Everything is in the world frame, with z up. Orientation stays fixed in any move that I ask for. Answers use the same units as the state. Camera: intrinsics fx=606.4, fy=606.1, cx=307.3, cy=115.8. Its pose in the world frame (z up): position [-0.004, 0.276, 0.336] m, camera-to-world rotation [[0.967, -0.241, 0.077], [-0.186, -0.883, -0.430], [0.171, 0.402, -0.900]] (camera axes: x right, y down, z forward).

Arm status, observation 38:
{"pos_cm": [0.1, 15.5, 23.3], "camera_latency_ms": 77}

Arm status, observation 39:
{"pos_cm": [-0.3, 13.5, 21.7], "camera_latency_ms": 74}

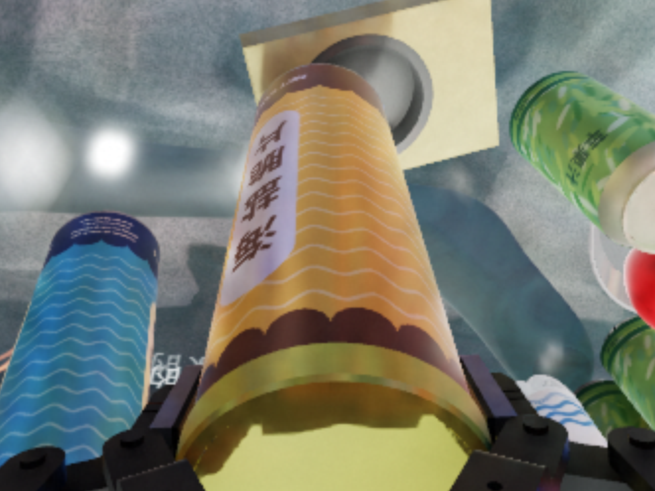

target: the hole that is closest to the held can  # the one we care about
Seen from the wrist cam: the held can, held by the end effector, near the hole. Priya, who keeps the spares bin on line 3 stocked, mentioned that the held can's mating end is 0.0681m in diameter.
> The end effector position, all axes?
[-0.3, 13.5, 21.7]

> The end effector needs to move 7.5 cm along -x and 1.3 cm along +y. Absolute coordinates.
[-7.8, 14.8, 21.7]

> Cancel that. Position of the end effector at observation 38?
[0.1, 15.5, 23.3]
